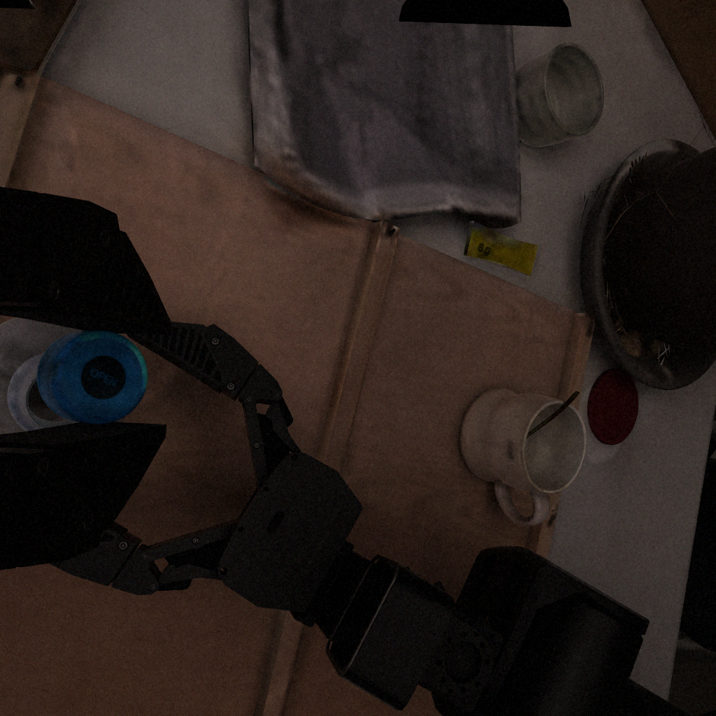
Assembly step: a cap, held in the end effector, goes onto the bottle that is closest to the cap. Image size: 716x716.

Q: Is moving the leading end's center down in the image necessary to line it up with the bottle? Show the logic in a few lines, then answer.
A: Leading end at (86, 376), bottle at (63, 399)
Gap along the axis ≈ 10.9 mm
Pushed straight on, it lands at (82, 374)
Its miss has a component of 24.5 px up in the image
Scale that way ≈ 2.81 px/mm
Offset = 24.5 / 2.81 = 8.7 mm
Answer: yes

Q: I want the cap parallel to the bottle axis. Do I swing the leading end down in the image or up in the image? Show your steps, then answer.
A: Leading end at (86, 376)
10 mm back along its center line: (96, 376)
If it were straight, that would be at (90, 378)
The difference has a component of 1.1 px up in the image
At about 3.04 px/mm, that's 1.1 / 3.04 = 0.4 mm
Its tail end leans asin(0.4 / 10) = 2° that way, so its leading end points down in the image
Answer: up

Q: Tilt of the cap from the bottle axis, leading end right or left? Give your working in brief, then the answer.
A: Leading end at (86, 376)
10 mm back along its center line: (96, 376)
If it were straight, that would be at (90, 378)
The difference has a component of 6.2 px right
At about 3.3 px/mm, that's 6.2 / 3.3 = 1.9 mm
Its tail end leans asin(1.9 / 10) = 11° that way, so its leading end points left
Answer: left

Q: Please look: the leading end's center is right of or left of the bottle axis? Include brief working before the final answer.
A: Leading end at (86, 376), bottle at (63, 399)
Gap along the axis ≈ 10.9 mm
Pushed straight on, it lands at (82, 374)
Its miss has a component of 19.5 px right
Scale that way ≈ 3.11 px/mm
Offset = 19.5 / 3.11 = 6.3 mm
Answer: right

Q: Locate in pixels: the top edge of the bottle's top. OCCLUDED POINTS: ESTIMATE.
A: (62, 363)

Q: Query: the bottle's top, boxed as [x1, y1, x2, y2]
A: [22, 364, 101, 434]

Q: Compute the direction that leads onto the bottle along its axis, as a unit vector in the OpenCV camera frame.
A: [-0.52, -0.04, 0.85]

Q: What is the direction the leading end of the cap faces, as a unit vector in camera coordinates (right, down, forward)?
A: [-0.67, 0.00, 0.74]
